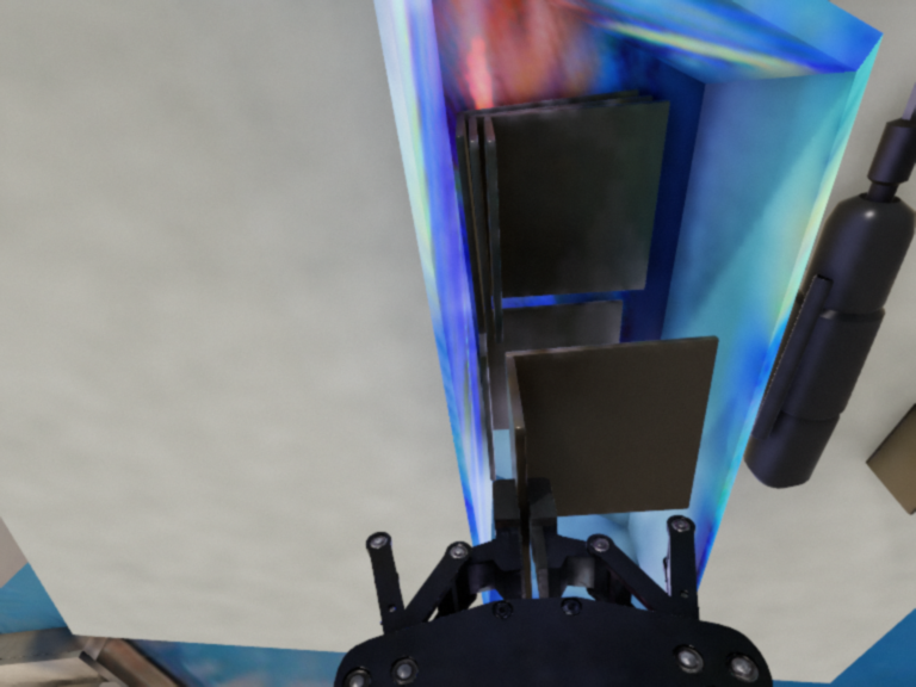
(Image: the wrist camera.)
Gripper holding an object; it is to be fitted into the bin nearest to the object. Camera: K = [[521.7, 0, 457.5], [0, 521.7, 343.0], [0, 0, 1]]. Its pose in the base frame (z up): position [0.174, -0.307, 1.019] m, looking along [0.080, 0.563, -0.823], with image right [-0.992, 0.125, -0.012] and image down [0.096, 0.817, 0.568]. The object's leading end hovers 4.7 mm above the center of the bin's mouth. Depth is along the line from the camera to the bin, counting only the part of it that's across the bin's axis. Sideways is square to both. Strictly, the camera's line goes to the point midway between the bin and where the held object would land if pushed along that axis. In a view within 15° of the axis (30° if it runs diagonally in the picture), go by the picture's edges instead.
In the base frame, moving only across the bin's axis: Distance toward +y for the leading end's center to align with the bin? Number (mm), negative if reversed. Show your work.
Move to the right ≈ 1.2 mm, along [-0.97, -0.24, 0.00]
Move away from the viewer ≈ 6.4 mm, along [-0.24, 0.97, 0.00]
y: 1.2 × -0.24 + 6.4 × 0.97 = 5.9 mm
Answer: 5.9

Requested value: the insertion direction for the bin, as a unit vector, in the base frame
[0.00, 0.00, -1.00]

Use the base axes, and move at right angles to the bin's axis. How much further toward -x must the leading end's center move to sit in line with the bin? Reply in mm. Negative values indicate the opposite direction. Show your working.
Move to the right ≈ 1.2 mm, along [-0.97, -0.24, 0.00]
Move away from the viewer ≈ 6.4 mm, along [-0.24, 0.97, 0.00]
x: 1.2 × -0.97 + 6.4 × -0.24 = -2.7 mm
Answer: 2.7

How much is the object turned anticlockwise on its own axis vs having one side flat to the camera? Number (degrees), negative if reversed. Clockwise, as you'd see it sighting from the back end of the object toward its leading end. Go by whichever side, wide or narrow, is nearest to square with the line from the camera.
-17

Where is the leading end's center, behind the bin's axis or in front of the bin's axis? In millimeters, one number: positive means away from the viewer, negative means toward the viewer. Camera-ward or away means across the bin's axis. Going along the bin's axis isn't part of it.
-6.4

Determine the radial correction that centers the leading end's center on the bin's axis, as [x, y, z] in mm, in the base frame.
[-2.7, 5.9, 0.0]

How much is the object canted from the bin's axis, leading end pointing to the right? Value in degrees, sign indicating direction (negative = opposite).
-2

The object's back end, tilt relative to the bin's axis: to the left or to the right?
Right

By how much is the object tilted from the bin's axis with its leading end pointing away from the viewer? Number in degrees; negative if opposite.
4

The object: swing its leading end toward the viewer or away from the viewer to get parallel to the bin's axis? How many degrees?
4 degrees toward
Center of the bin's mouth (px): (607, 436)
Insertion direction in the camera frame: [0.01, -0.57, 0.82]
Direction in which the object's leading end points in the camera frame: [0.01, -0.51, 0.86]
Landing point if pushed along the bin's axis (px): (601, 425)
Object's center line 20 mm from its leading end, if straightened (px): (616, 476)
